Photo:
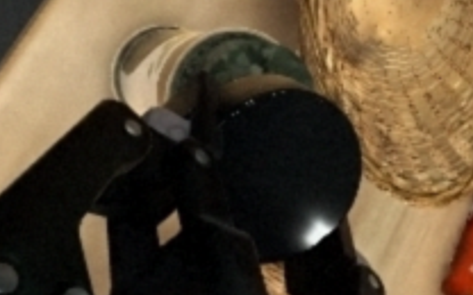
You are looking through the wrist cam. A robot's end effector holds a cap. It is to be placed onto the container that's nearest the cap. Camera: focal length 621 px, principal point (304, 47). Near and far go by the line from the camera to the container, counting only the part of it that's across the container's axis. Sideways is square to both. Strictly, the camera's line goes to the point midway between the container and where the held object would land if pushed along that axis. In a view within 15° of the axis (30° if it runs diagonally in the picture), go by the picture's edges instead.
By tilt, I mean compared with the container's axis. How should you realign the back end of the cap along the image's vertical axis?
Tilt it up
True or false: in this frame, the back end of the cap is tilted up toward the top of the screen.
False
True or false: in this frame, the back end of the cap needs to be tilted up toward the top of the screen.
True
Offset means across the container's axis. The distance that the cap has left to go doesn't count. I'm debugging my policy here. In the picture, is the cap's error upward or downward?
Downward
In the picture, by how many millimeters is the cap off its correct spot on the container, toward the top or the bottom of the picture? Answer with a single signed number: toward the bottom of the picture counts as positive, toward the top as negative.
+14 mm
